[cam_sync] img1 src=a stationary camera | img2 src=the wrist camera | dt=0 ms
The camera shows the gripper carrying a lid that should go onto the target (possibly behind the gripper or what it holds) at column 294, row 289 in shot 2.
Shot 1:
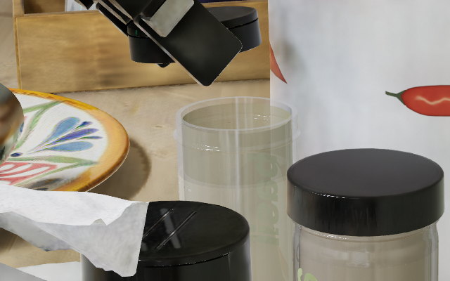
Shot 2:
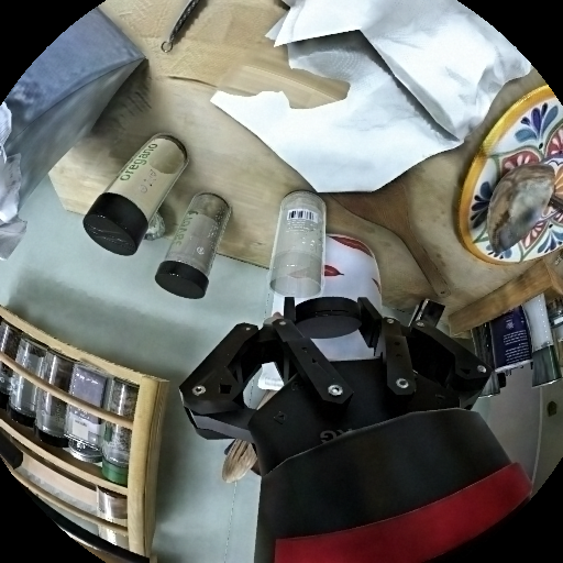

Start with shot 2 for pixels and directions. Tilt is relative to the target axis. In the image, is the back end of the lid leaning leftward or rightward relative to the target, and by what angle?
Rightward, 6.7°
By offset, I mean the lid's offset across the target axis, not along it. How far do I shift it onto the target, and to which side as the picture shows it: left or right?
25.1 mm to the left
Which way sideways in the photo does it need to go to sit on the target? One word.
left
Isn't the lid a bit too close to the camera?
Yes
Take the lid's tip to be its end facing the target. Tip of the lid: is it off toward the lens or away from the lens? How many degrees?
Away from the lens, 2.8°
